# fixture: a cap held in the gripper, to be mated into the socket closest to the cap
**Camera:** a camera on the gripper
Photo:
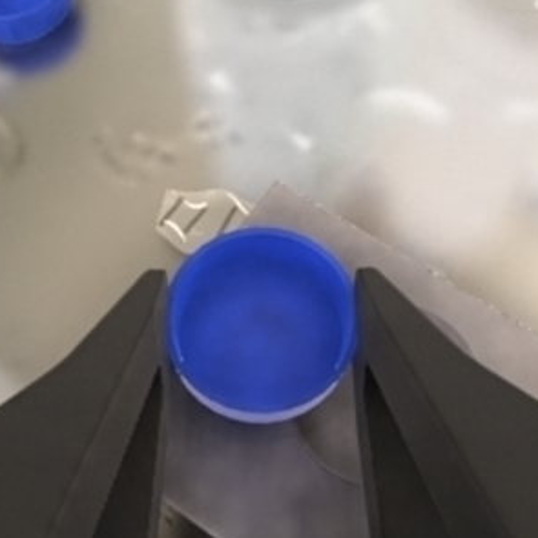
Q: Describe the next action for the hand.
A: Move the cap 22 mm to the right and 3 mm toward the viewer. Then slide it straight in.
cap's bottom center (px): (260, 336)
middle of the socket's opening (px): (387, 391)
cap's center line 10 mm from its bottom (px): (261, 318)
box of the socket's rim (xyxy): [288, 301, 482, 487]
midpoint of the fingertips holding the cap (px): (261, 300)
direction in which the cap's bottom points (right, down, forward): [0.01, 0.57, 0.82]
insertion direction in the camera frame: [0.03, 0.59, 0.81]
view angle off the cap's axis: 16°
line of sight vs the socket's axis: 16°
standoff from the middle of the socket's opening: 3 mm
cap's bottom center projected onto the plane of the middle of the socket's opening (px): (260, 341)
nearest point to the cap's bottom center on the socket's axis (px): (390, 387)
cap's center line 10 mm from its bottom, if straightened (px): (260, 316)
